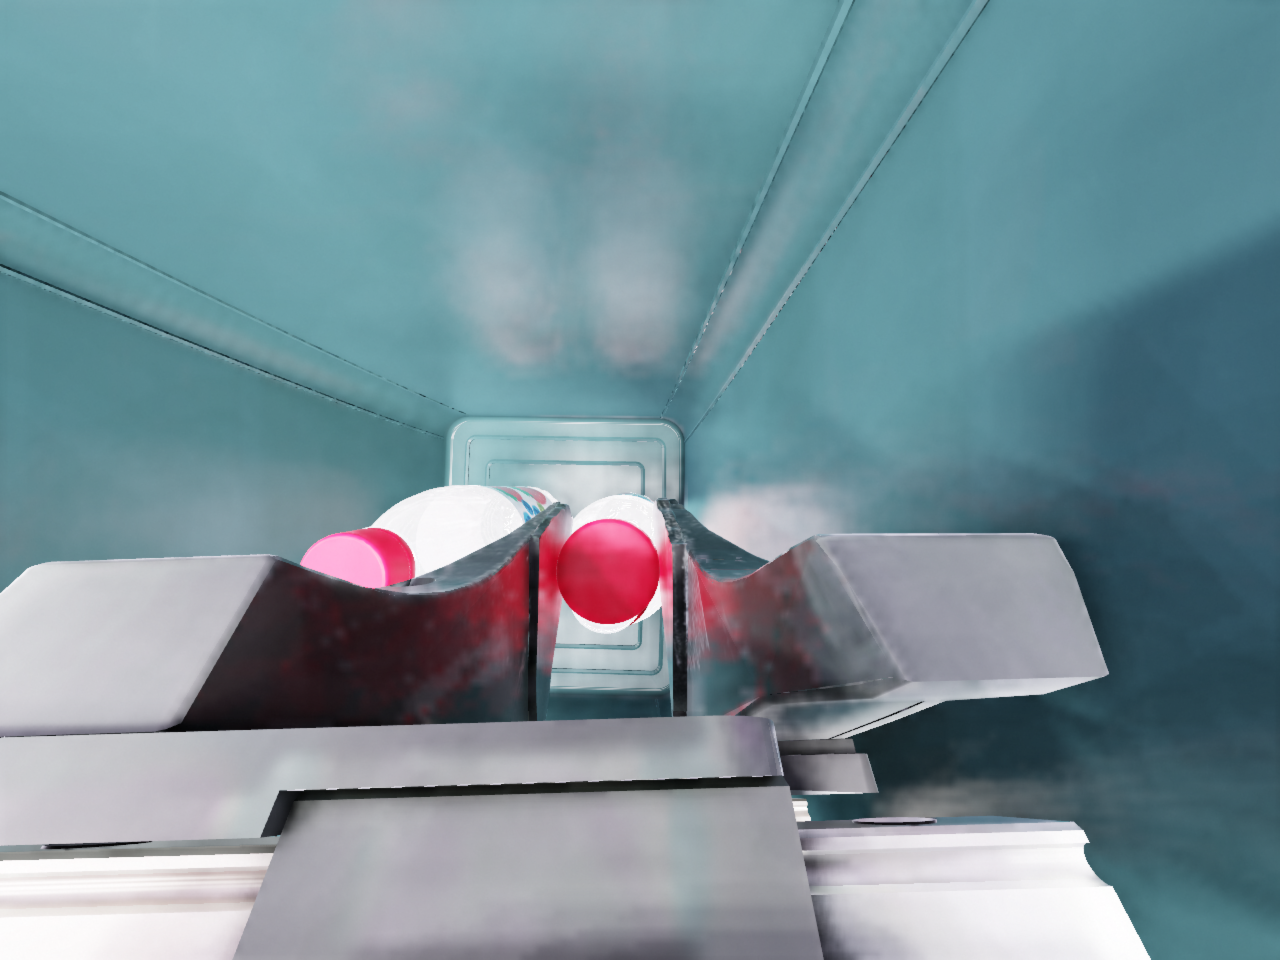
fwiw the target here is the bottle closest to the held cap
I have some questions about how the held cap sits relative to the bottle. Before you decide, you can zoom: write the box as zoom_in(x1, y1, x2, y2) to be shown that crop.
zoom_in(490, 420, 750, 680)
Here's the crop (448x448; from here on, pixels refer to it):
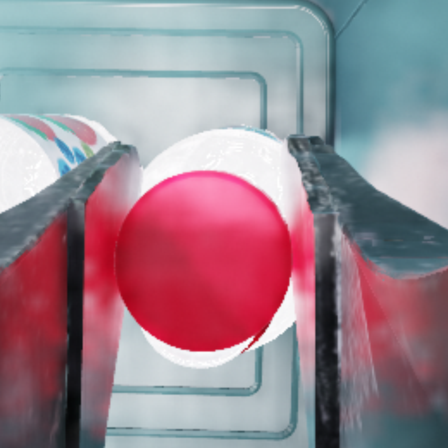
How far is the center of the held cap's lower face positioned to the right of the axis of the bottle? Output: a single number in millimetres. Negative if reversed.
2.2
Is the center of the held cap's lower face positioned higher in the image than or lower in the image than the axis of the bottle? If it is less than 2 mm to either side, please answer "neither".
Higher
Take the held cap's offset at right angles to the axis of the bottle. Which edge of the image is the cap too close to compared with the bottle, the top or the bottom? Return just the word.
top
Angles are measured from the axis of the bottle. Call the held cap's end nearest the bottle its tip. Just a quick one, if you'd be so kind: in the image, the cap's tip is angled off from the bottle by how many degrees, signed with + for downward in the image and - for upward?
+5°
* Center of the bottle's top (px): [199, 304]
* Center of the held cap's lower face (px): [209, 252]
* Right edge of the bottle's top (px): [263, 305]
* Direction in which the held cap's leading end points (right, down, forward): [0.02, 0.12, 0.99]
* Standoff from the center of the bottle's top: 3.2 mm
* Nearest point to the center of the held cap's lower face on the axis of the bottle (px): [197, 309]
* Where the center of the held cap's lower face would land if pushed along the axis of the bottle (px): [210, 249]
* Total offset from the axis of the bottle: 10.9 mm
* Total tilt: 5°
